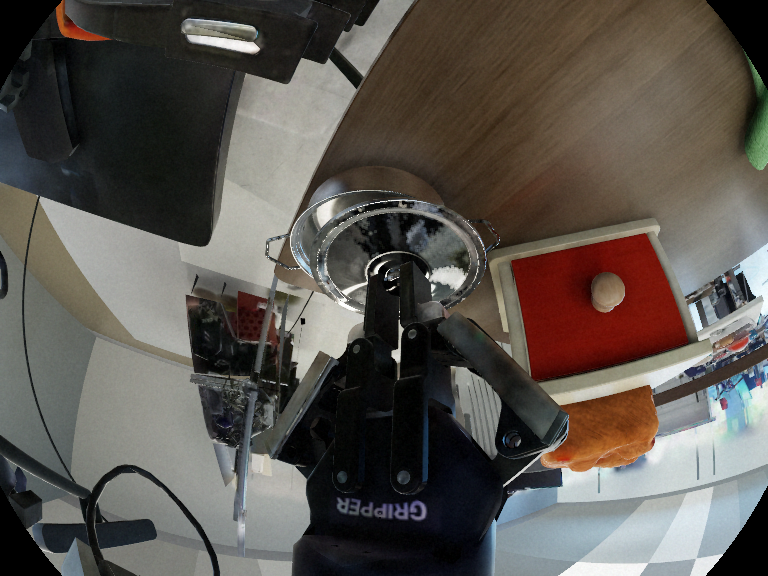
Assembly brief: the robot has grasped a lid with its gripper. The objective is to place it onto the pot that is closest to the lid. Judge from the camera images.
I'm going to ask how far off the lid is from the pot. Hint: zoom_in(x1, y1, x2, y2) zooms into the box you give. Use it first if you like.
zoom_in(170, 20, 610, 460)
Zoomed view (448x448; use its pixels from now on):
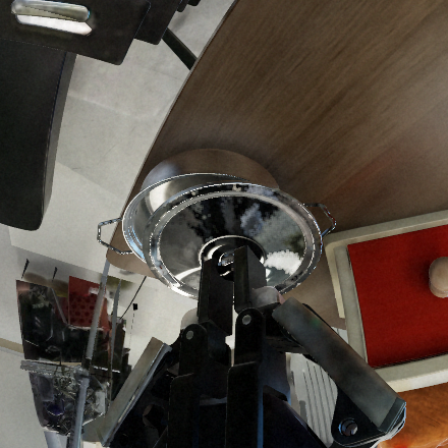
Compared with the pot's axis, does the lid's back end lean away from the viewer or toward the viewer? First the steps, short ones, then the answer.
If it were straight, the lid would be seen about 56° from end-on
It's seen about 49° from end-on
Its back end leans 56 - 49 = 7° toward the viewer, so its leading end points away from the viewer
So: Toward
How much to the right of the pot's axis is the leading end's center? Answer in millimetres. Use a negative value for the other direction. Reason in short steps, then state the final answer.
Leading end at [232, 253], pot at [208, 239]
Gap along the axis ≈ 9.9 mm
Pushed straight on, it lands at [232, 239]
Its miss has a component of 24.0 px to the right
Scale that way ≈ 1.77 px/mm
Offset = 24.0 / 1.77 = 13.6 mm
So: 13.6
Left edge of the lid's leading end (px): [143, 251]
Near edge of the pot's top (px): [207, 172]
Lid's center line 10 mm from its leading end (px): [232, 268]
